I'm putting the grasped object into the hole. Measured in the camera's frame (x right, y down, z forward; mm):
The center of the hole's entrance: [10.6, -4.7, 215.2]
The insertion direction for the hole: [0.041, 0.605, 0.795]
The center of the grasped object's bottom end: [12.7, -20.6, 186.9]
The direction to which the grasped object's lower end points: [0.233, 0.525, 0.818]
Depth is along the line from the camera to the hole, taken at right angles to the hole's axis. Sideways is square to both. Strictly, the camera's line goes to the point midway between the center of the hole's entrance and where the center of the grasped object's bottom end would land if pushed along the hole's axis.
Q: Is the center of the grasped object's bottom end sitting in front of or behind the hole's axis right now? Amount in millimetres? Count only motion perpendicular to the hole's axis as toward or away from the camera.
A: in front, 4 mm
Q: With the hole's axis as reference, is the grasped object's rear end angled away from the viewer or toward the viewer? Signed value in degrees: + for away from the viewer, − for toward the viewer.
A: -5
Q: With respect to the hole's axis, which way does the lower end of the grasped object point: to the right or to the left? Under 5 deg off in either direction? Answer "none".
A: right
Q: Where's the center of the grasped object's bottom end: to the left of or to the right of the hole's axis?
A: right
